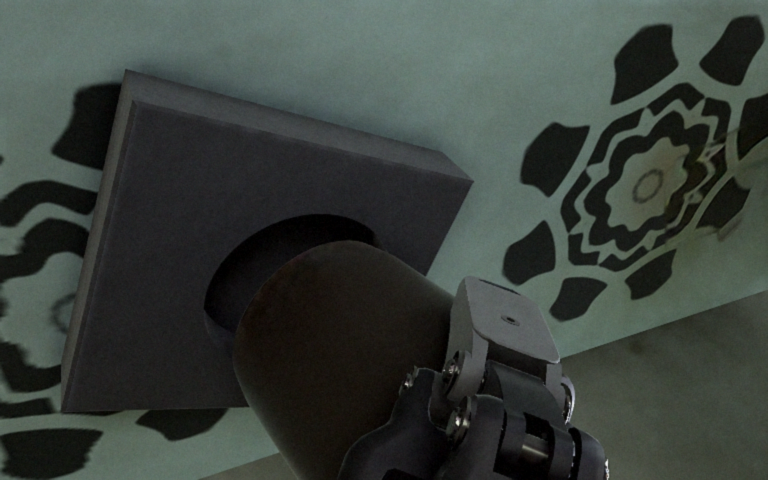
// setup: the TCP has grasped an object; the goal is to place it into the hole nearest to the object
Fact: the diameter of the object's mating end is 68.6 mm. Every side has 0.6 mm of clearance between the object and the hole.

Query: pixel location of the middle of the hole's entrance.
(303, 297)

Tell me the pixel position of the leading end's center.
(315, 319)

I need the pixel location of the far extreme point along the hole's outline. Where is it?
(331, 355)

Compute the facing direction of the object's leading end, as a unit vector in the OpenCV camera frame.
[-0.63, -0.47, 0.62]

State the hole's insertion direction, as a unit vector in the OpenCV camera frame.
[-0.40, -0.54, 0.75]

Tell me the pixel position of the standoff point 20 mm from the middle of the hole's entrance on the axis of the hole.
(320, 333)

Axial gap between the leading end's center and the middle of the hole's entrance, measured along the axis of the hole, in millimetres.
13.1 mm

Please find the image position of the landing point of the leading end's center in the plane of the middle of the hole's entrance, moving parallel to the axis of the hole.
(303, 296)

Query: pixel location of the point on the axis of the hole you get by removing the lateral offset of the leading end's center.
(314, 320)

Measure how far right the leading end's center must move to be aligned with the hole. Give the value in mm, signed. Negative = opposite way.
-0.3

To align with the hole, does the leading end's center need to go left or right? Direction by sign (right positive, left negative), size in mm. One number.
-0.3

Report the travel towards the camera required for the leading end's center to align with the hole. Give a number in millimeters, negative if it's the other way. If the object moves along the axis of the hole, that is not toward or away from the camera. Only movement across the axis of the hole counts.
-0.3

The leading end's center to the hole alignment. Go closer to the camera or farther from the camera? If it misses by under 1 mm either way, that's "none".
none

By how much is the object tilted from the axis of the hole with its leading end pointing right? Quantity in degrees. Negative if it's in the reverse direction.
-15

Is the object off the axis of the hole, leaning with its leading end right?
No

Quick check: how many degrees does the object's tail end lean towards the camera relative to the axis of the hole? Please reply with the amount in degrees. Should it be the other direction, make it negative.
-5

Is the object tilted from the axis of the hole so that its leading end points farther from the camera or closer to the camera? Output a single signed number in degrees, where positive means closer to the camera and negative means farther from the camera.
+5
